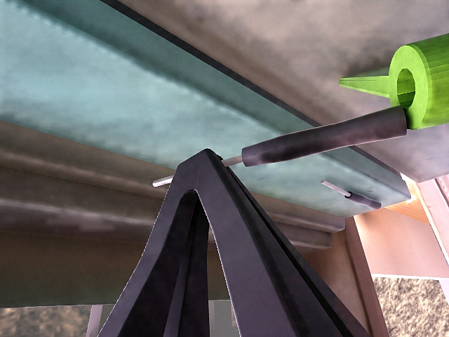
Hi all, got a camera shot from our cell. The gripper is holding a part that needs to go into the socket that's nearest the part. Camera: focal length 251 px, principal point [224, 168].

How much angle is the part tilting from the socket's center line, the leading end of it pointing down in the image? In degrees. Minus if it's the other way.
-1
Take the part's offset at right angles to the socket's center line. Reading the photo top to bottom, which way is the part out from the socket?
Toward the bottom
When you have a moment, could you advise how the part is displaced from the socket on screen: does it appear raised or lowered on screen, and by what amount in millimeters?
Lowered, 6.7 mm
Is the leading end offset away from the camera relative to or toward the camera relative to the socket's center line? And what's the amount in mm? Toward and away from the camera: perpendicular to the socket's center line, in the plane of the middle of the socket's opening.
1.7 mm away
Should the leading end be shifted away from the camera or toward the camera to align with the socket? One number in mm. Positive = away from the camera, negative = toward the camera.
-1.7
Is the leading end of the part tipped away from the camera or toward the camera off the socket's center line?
Toward
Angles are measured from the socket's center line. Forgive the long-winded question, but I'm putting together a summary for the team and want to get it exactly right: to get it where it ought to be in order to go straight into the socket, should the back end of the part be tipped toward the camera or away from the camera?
Toward
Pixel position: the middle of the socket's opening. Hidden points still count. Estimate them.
[405, 89]
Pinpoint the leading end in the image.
[402, 120]
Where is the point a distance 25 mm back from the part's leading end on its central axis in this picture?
[292, 142]
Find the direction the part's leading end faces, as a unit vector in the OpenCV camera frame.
[0.89, -0.16, -0.43]
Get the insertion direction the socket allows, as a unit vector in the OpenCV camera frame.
[0.95, -0.17, -0.26]
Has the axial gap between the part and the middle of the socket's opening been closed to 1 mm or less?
Yes
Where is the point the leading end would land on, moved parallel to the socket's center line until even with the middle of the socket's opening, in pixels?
[405, 119]
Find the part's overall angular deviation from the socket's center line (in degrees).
10
